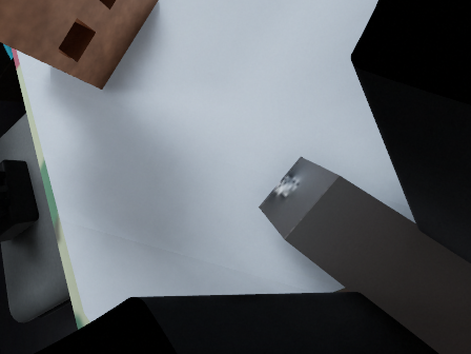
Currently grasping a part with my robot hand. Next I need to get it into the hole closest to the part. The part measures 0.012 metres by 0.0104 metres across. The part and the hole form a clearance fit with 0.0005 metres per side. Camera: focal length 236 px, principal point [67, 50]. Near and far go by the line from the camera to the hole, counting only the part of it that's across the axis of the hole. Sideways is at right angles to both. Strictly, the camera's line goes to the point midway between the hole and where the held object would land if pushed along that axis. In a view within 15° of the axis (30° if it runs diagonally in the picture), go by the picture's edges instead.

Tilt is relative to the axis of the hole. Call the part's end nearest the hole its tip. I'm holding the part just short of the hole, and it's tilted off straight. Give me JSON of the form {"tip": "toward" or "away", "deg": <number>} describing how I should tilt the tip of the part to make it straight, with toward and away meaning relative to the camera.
{"tip": "away", "deg": 23}
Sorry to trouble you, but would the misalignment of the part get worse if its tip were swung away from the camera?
No
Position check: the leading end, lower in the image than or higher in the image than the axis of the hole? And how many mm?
lower, 3.1 mm
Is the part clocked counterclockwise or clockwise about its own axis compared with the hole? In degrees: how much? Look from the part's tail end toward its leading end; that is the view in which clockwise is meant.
counterclockwise, 1°
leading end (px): [292, 192]
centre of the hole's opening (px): [77, 41]
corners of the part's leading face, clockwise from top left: [300, 156], [337, 173], [282, 238], [258, 207]
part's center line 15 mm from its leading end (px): [416, 280]
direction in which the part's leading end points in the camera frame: [-0.73, -0.54, 0.42]
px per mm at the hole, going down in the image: 2.8
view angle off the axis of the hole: 43°
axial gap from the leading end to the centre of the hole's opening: 61.7 mm
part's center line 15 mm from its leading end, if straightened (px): [456, 300]
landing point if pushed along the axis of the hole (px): [74, 49]
